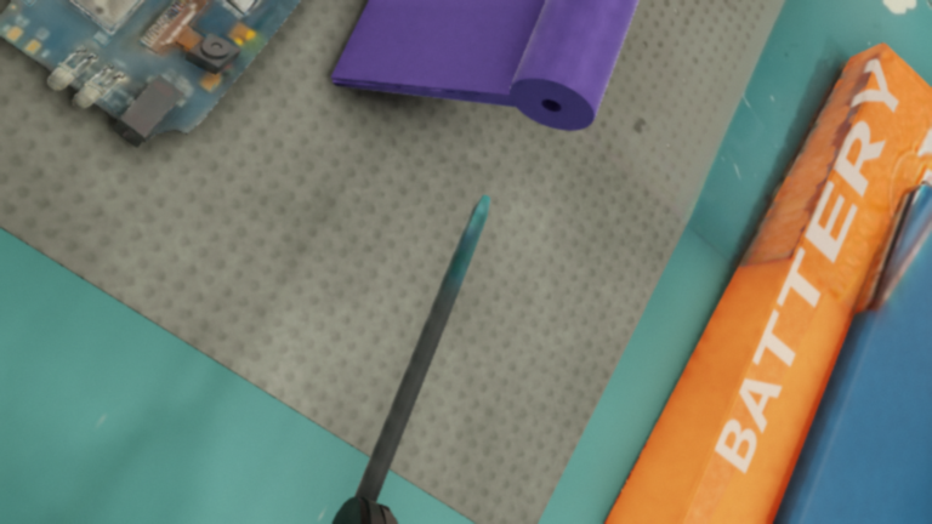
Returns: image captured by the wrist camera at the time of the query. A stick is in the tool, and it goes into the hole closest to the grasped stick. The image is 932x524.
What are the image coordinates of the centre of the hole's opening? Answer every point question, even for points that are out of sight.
(551, 105)
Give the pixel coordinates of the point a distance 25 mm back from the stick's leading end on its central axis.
(441, 307)
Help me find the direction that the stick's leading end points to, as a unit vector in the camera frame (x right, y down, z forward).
[0.34, -0.86, 0.38]
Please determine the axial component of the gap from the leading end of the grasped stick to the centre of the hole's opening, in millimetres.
26.8 mm
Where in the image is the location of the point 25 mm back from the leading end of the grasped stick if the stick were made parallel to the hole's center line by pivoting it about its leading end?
(439, 310)
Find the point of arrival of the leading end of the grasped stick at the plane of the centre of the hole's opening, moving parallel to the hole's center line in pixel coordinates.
(530, 86)
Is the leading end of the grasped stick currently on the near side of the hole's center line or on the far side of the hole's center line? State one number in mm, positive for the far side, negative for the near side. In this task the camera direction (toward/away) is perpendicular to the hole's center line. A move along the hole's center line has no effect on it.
-4.3
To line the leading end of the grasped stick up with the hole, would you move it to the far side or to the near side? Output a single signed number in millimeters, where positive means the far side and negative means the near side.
4.3
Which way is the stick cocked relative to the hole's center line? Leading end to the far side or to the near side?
far side
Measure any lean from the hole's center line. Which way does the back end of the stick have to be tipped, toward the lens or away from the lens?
Away from the lens
